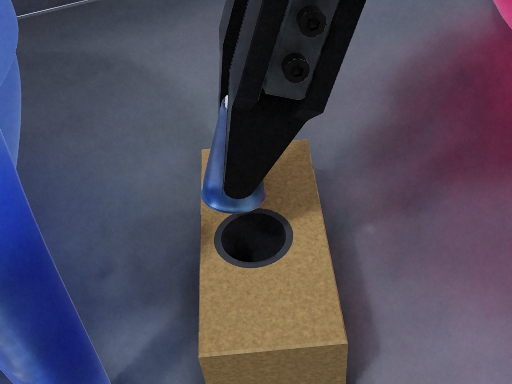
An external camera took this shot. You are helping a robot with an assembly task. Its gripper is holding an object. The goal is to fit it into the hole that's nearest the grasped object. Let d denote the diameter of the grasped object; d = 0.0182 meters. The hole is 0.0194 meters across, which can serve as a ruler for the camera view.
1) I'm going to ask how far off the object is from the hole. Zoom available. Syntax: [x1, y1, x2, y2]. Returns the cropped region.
[130, 90, 310, 270]
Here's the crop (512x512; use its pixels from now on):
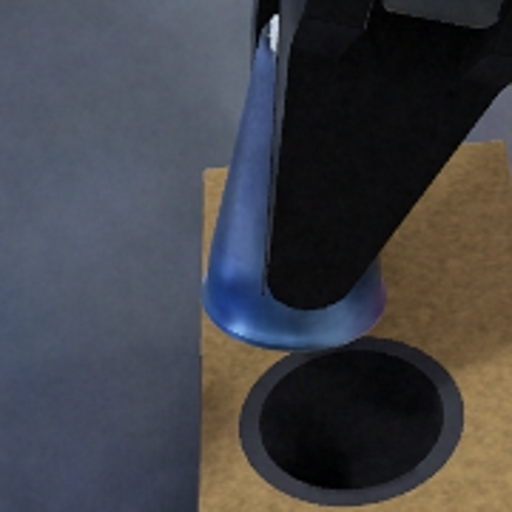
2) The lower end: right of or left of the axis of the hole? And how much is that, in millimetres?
Left, 4.1 mm
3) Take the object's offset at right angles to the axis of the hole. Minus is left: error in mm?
-4.1 mm
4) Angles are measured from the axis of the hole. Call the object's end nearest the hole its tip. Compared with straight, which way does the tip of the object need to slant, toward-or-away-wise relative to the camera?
Away from the camera
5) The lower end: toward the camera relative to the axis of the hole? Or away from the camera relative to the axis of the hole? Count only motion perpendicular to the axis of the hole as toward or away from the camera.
Away
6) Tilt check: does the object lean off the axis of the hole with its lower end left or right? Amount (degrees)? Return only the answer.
Left, 8°
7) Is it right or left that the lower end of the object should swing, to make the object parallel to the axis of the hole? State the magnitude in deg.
Right, 8°
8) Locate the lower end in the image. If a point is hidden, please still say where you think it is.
[293, 296]
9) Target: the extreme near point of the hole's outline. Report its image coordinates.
[361, 488]
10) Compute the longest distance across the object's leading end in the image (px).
185 px
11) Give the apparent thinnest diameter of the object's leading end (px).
108 px
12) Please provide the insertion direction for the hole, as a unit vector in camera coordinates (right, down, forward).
[0.08, 0.72, 0.69]
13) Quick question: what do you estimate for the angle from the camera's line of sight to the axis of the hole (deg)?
42°
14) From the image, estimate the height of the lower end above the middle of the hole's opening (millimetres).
16.8 mm
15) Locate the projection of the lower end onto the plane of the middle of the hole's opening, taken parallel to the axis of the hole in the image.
[311, 409]
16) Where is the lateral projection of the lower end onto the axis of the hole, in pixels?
[336, 303]
